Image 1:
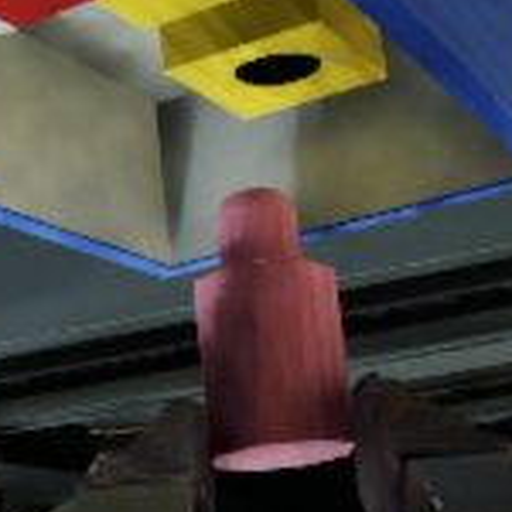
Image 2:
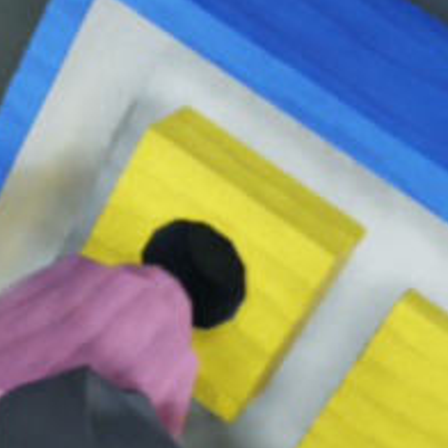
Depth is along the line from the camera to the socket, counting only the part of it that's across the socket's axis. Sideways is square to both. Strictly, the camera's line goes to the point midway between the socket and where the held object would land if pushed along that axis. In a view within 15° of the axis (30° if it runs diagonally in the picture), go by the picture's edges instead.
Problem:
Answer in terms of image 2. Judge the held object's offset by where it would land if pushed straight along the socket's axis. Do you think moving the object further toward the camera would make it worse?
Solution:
Yes

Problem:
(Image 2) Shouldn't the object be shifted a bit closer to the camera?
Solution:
No

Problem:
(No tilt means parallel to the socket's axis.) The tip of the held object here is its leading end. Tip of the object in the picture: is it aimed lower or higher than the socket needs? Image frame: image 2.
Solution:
higher
